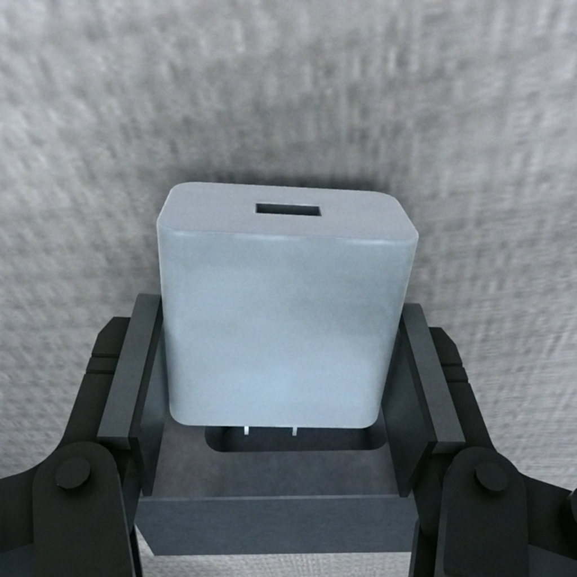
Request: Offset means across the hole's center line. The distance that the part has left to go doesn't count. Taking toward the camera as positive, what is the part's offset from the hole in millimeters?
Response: 10.3 mm
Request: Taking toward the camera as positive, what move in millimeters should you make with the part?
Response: -10.3 mm
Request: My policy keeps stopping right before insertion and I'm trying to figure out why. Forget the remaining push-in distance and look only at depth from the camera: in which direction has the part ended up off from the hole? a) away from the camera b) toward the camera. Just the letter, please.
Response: b
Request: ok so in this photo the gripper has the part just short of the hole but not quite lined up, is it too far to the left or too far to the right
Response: too far to the left
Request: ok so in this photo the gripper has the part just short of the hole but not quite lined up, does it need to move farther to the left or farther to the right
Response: farther to the right
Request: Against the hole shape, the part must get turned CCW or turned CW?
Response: CW
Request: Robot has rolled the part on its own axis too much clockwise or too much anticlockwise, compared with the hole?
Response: anticlockwise
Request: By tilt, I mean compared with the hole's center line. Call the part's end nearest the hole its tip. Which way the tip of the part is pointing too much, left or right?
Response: It points too much to the left.
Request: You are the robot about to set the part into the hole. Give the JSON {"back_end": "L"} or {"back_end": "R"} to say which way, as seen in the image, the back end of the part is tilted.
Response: {"back_end": "R"}
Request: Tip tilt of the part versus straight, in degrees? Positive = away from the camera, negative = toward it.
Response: -13°
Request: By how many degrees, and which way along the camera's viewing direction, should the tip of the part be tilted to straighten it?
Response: 13° away from the camera
